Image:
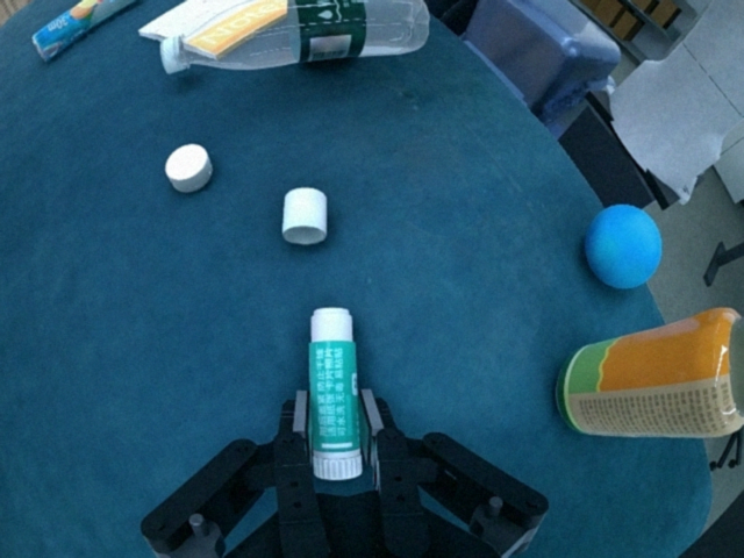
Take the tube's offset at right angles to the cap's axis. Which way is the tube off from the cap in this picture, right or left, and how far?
Right, 15 mm
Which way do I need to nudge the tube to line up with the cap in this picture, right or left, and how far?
Left, 15 mm
